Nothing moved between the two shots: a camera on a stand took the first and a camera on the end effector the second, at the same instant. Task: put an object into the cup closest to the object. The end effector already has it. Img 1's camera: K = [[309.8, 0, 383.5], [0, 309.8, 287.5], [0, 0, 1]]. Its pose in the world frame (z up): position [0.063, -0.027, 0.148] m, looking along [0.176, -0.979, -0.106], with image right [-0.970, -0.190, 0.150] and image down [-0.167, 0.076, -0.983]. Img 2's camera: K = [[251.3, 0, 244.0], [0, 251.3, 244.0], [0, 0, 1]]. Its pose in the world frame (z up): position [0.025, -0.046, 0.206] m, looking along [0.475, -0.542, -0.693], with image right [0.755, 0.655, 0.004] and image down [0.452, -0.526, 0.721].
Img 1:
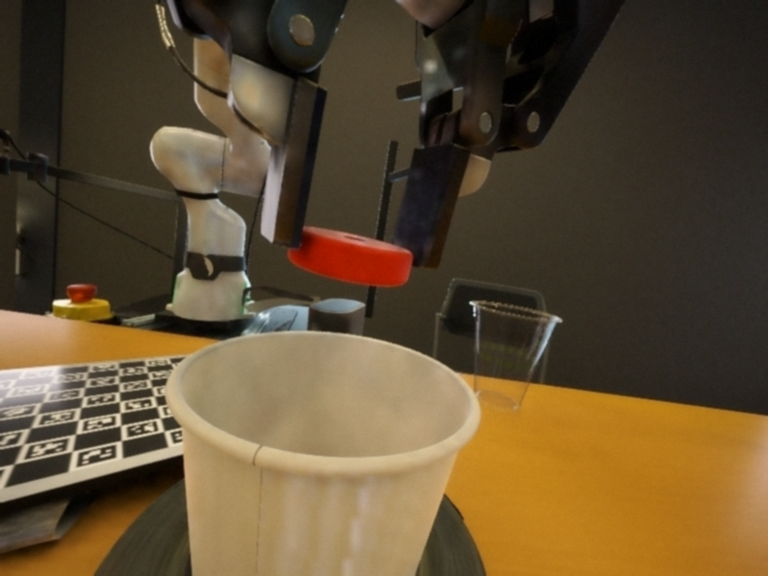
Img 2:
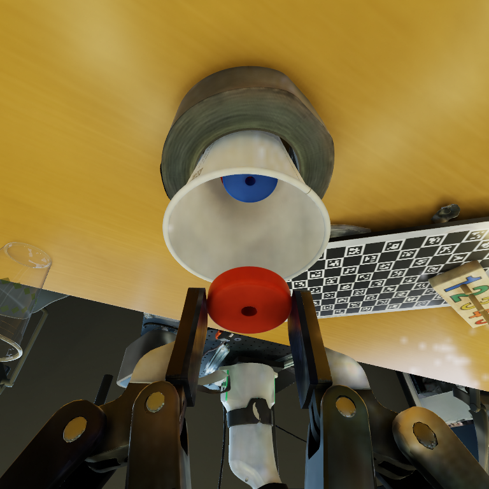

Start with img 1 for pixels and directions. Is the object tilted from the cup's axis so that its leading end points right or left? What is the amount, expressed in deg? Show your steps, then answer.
Leading end at (348, 270)
10 mm back along its center line: (354, 238)
If it were straight, that would be at (352, 237)
The difference has a component of 2.1 px right
At about 3.29 px/mm, that's 2.1 / 3.29 = 0.6 mm
Its rear end leans asin(0.6 / 10) = 3° that way, so its leading end points left
So: 3° left
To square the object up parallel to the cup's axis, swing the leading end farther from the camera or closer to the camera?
closer
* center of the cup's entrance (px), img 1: (336, 371)
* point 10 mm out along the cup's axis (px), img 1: (340, 341)
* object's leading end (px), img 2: (249, 293)
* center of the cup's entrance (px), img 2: (247, 242)
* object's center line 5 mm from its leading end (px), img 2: (249, 302)
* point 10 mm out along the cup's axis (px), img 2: (247, 255)
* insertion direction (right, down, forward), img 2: [0.00, -0.72, 0.69]
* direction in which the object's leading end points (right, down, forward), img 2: [0.01, -0.63, 0.78]
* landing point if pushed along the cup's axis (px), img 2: (248, 242)
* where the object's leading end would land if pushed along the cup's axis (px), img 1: (334, 370)
